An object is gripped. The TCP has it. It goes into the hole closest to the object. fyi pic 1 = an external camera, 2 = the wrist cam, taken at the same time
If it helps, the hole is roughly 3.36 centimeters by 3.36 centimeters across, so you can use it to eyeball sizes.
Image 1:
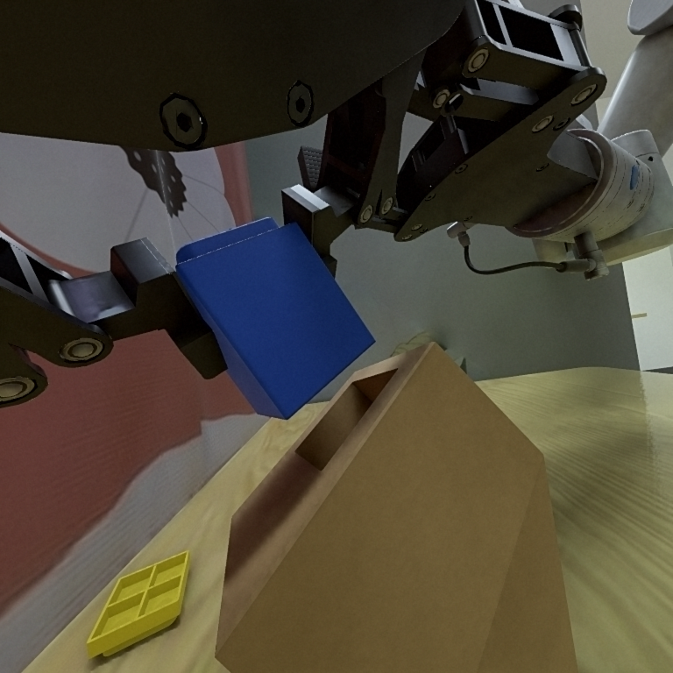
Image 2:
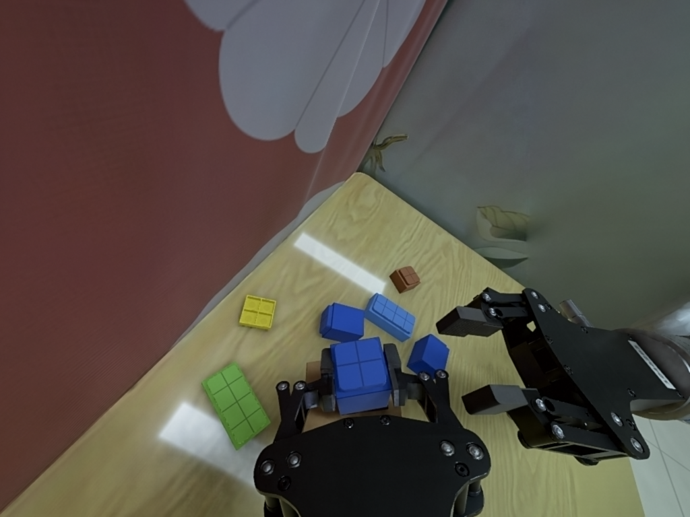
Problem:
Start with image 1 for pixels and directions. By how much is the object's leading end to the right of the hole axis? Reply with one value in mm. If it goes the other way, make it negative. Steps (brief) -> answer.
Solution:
Leading end at (312, 380), hole at (341, 413)
Gap along the axis ≈ 14.2 mm
Pushed straight in, it lands at (346, 414)
Its miss has a component of 3.3 px to the right
Scale that way ≈ 3.33 px/mm
Offset = 3.3 / 3.33 = 1.0 mm
Answer: 1.0
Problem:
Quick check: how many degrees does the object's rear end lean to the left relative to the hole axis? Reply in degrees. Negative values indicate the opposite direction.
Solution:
-9
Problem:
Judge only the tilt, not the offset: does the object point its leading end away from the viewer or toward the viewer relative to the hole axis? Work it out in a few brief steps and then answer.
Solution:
Leading end at (312, 380)
30 mm back along its center line: (253, 295)
If it were straight, that would be at (240, 307)
The difference has a component of 2.9 px toward the viewer
At about 1.09 px/mm, that's 2.9 / 1.09 = 2.7 mm
Its rear end leans asin(2.7 / 30) = 5° that way, so its leading end points away from the viewer
Answer: Away
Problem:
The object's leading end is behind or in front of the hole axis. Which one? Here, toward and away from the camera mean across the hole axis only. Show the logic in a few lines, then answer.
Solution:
Image 1: leading end at (312, 380), hole at (341, 413)
Image 2: leading end at (359, 385), hole at (362, 387)
Let g be the gap along the axis, d the offset away from image 1's camera, and s the offset to the right in image 1
s ≈ 1.0 mm
In image 1 it looks 12.6 mm out along the axis: 0.97 g + 0.26 d = 12.6
In image 2 it looks 1.9 mm out along the axis: 0.4 g + 0.8 d - 0.44 s = 1.9
Solving: g = 14.1 mm, d = -4.1 mm
Answer: In front
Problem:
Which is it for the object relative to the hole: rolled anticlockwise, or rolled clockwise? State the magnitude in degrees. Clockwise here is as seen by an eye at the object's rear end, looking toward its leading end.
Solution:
Anticlockwise, 5 deg
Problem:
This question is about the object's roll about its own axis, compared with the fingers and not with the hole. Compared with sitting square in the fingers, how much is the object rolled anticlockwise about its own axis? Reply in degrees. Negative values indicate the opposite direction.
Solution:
5
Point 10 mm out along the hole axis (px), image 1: (319, 391)
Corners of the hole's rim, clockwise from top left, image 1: (352, 381), (399, 367), (321, 471), (294, 451)
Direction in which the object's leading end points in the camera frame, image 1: [0.56, 0.82, 0.09]
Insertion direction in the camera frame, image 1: [0.70, 0.71, 0.03]
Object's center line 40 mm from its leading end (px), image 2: (359, 364)
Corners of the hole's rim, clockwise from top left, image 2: (339, 368), (381, 362), (388, 409), (340, 415)
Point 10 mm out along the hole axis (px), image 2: (360, 381)
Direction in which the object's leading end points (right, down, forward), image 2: [0.05, 0.66, 0.75]
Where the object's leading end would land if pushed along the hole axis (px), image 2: (362, 393)
